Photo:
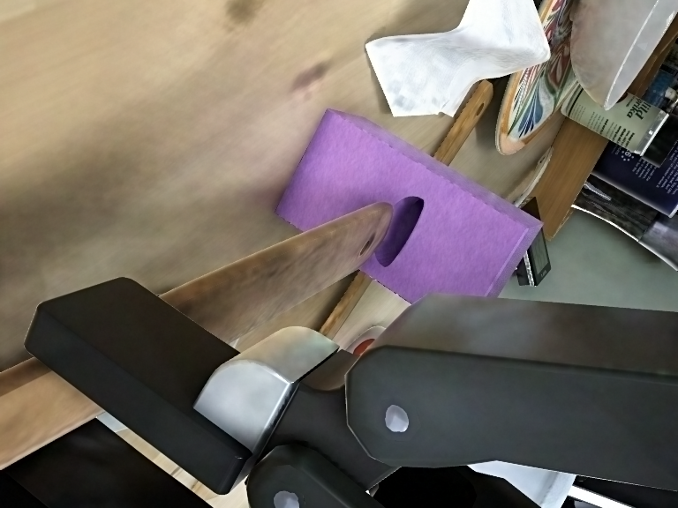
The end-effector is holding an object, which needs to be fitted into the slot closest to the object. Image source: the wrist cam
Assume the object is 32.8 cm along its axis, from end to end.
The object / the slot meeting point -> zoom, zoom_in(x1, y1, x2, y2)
zoom_in(230, 40, 520, 330)
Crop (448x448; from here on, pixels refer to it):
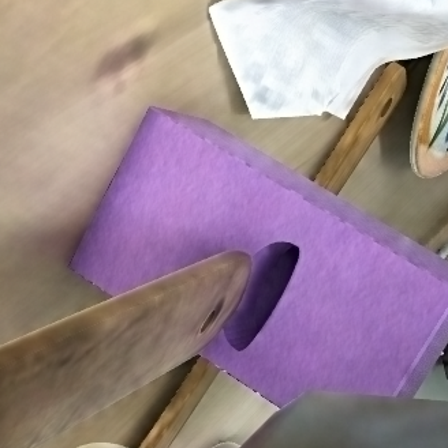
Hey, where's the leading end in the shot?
[221, 293]
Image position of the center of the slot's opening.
[256, 292]
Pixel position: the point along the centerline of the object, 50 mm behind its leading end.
[145, 329]
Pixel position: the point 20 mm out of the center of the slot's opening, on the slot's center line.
[227, 297]
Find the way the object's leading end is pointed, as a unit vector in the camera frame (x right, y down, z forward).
[0.34, -0.17, 0.92]
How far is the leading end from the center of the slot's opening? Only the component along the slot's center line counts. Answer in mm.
2 mm
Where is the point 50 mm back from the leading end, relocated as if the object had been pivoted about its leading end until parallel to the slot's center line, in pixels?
[133, 307]
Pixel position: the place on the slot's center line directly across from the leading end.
[253, 293]
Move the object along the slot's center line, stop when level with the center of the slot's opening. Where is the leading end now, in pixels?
[224, 293]
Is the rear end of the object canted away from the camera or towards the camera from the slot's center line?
towards
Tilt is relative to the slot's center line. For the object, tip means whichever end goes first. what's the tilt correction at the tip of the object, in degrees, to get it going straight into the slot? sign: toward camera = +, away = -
+2°
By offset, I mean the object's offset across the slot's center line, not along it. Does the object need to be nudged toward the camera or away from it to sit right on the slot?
Toward it
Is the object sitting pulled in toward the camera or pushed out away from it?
Pushed out away from the camera, 8 mm.
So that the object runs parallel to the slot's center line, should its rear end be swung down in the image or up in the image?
up
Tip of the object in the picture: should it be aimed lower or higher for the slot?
lower
